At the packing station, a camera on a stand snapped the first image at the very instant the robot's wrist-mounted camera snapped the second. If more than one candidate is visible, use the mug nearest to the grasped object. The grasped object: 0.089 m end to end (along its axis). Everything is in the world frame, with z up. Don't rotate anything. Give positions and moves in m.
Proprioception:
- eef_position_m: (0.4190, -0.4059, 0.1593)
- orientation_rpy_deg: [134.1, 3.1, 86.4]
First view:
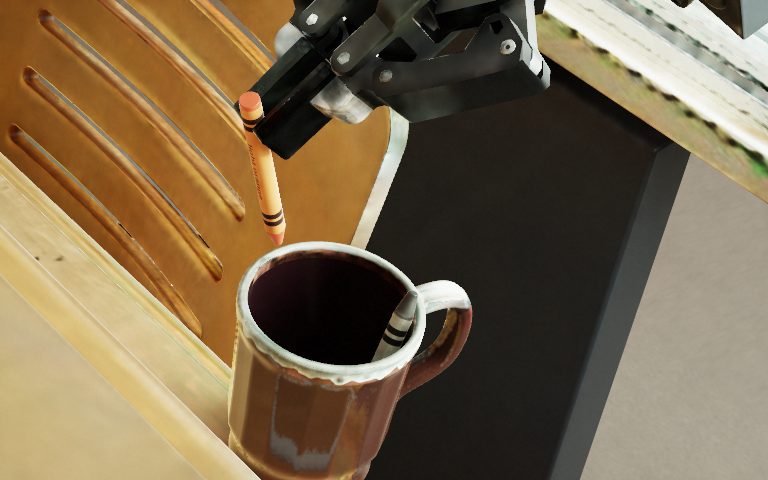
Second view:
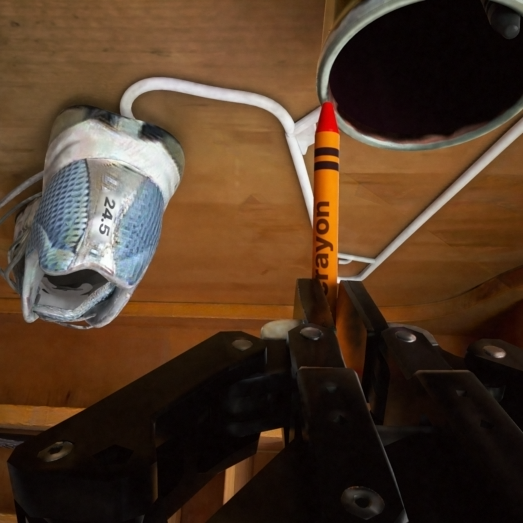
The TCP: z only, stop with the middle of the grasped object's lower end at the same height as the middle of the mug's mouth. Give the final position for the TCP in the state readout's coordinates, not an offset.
(0.4190, -0.4059, 0.1528)
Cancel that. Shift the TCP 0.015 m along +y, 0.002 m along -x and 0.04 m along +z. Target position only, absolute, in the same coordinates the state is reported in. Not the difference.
(0.4170, -0.3909, 0.1993)
